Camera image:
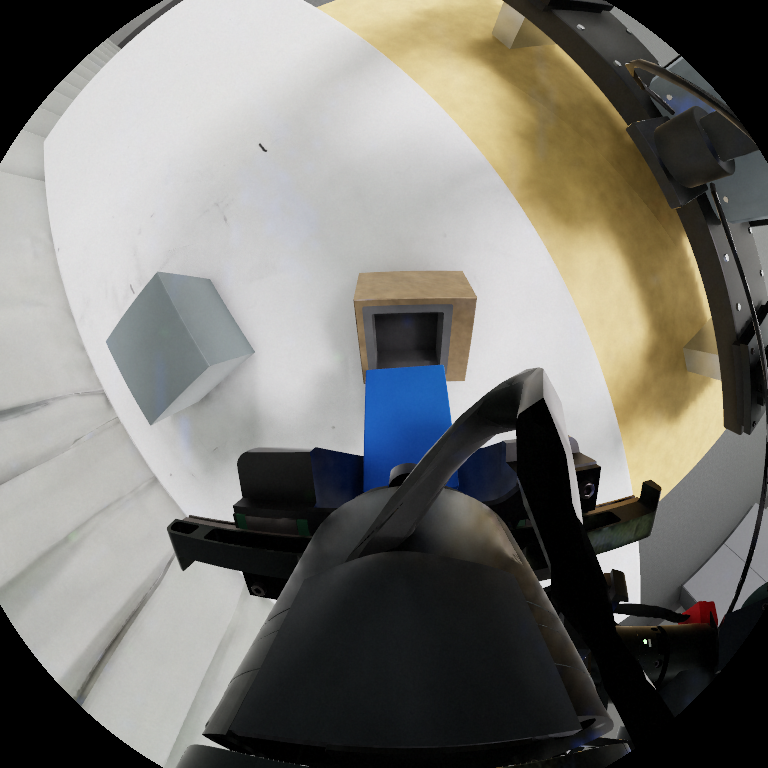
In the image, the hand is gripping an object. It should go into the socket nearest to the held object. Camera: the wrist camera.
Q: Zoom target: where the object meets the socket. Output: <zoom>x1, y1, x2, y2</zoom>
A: <zoom>260, 230, 530, 500</zoom>
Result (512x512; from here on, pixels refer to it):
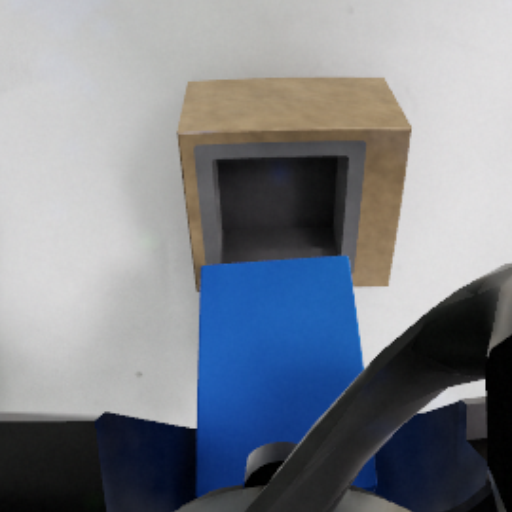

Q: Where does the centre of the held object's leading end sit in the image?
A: (278, 300)

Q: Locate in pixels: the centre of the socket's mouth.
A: (280, 214)

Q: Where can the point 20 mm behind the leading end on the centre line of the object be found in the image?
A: (281, 354)

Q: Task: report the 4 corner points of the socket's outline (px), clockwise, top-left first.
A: (211, 159), (349, 155), (340, 263), (220, 267)

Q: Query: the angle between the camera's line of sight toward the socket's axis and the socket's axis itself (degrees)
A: 35

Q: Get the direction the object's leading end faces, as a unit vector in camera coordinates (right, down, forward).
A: [-0.01, -0.83, 0.55]

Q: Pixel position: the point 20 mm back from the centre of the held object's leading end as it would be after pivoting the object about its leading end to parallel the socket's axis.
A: (281, 345)

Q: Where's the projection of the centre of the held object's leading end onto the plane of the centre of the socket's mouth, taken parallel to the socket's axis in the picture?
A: (274, 245)

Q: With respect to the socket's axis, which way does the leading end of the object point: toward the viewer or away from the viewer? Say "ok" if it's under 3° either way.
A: Toward

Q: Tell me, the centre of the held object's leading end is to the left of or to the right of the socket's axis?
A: Left

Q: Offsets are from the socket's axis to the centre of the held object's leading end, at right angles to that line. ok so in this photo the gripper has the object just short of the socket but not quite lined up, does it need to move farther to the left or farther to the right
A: farther to the right

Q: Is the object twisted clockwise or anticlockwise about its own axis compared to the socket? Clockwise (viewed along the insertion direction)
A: Anticlockwise

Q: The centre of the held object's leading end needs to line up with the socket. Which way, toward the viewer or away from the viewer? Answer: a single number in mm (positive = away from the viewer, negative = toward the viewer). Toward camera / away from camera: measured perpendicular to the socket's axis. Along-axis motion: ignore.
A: -13.8

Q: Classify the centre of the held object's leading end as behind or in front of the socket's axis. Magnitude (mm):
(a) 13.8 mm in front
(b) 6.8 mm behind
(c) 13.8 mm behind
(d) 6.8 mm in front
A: c
